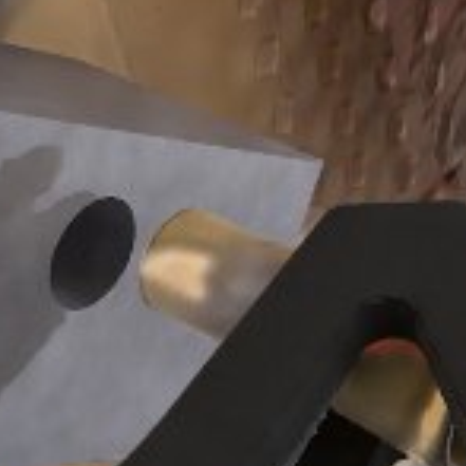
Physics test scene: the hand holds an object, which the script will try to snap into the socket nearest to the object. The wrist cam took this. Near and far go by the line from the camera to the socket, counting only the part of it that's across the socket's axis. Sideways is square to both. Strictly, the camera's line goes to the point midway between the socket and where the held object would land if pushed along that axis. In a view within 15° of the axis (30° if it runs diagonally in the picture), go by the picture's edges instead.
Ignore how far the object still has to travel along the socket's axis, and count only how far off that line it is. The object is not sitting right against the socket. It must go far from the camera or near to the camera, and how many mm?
Far from the camera, by 1.7 mm.
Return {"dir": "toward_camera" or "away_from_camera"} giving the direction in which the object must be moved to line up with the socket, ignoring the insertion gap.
{"dir": "away_from_camera"}
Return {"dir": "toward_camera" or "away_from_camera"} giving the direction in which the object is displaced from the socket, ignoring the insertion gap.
{"dir": "toward_camera"}
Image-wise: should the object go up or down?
Down
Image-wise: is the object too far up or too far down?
Too far up
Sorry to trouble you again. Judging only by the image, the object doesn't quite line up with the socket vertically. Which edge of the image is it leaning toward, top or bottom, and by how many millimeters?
Top, 3.3 mm
